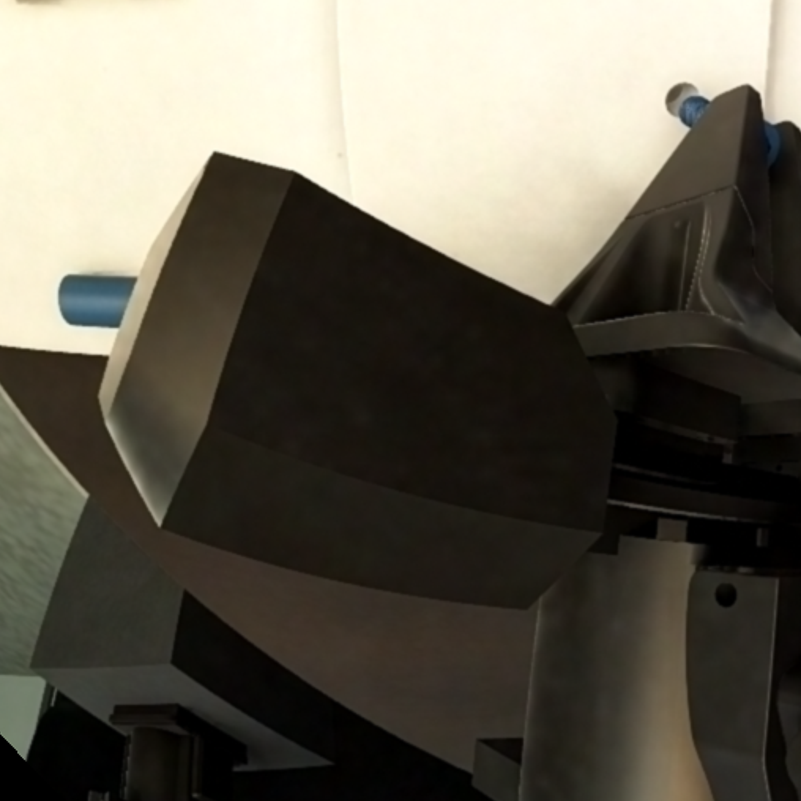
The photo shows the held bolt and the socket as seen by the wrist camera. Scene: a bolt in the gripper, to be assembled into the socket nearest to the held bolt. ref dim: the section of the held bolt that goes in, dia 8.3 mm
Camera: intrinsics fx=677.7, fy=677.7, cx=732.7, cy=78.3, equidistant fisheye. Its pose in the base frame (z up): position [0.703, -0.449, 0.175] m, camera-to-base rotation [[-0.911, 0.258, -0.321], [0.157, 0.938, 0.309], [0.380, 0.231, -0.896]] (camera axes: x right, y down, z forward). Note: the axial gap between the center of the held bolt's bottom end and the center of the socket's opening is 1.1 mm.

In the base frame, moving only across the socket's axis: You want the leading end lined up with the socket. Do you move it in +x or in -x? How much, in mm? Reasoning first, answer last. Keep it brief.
Move right ≈ -2.2 mm, along [-0.99, 0.17, 0.00]
Move down in the image ≈ -2.5 mm, along [0.17, 0.99, 0.00]
x: -2.2 × -0.99 + -2.5 × 0.17 = 1.8 mm
Answer: 1.8 mm +x

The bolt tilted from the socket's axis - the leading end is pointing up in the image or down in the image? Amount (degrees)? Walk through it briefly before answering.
Leading end at [693, 110]
10 mm back along its center line: [713, 123]
If it were straight, that would be at [707, 122]
The difference has a component of 2.3 px down in the image
At about 4.0 px/mm, that's 2.3 / 4.0 = 0.6 mm
Its rear end leans asin(0.6 / 10) = 3° that way, so its leading end points up in the image
Answer: 3° up

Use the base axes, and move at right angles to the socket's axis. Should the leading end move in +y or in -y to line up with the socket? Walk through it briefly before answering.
Move right ≈ -2.2 mm, along [-0.99, 0.17, 0.00]
Move down in the image ≈ -2.5 mm, along [0.17, 0.99, 0.00]
y: -2.2 × 0.17 + -2.5 × 0.99 = -2.8 mm
Answer: -y

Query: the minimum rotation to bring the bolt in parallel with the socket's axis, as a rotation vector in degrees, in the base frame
[5, 9, 0]

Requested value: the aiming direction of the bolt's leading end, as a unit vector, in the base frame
[0.16, -0.09, -0.98]

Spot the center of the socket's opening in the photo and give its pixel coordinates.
[683, 100]

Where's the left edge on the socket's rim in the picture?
[665, 102]

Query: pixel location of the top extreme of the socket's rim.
[682, 83]

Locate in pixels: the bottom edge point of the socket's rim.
[683, 117]

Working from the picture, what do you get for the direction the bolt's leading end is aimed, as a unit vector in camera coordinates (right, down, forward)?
[-0.54, -0.27, 0.80]

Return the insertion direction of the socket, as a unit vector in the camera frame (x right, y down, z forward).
[-0.38, -0.23, 0.90]

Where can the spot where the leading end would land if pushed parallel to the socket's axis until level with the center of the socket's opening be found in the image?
[691, 109]

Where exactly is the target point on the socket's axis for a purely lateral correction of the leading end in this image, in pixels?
[684, 101]
